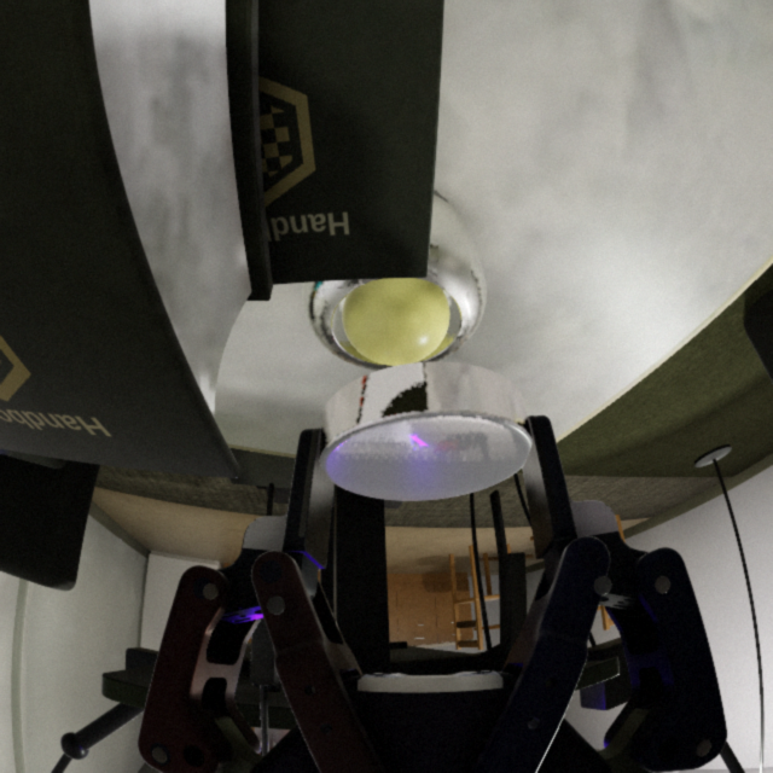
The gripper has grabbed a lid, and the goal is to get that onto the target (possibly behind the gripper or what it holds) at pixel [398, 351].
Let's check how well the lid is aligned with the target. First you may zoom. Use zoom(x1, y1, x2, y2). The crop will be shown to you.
zoom(270, 270, 570, 570)
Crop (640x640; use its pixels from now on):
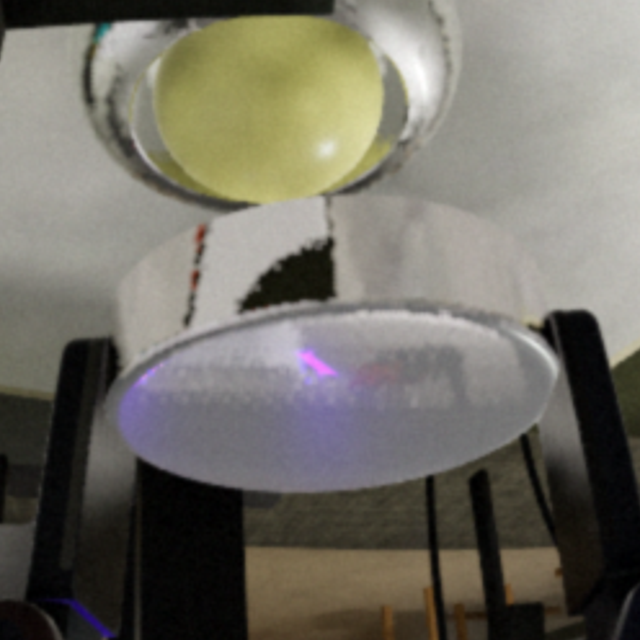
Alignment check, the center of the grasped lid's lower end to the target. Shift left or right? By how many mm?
left, 6.4 mm
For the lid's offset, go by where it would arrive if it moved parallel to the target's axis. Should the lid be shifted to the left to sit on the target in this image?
Yes
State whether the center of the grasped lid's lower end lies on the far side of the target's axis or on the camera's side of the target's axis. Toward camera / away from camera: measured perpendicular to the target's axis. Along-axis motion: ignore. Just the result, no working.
camera's side
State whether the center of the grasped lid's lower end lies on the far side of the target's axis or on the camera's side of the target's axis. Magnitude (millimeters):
camera's side, 2.7 mm
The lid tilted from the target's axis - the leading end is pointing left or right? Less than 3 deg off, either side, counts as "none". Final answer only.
none
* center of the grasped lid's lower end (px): [327, 329]
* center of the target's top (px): [273, 173]
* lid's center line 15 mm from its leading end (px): [335, 423]
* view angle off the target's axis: 51 deg
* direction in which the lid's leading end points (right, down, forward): [-0.03, -0.82, 0.57]
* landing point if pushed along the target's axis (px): [310, 160]
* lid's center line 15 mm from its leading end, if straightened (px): [336, 423]
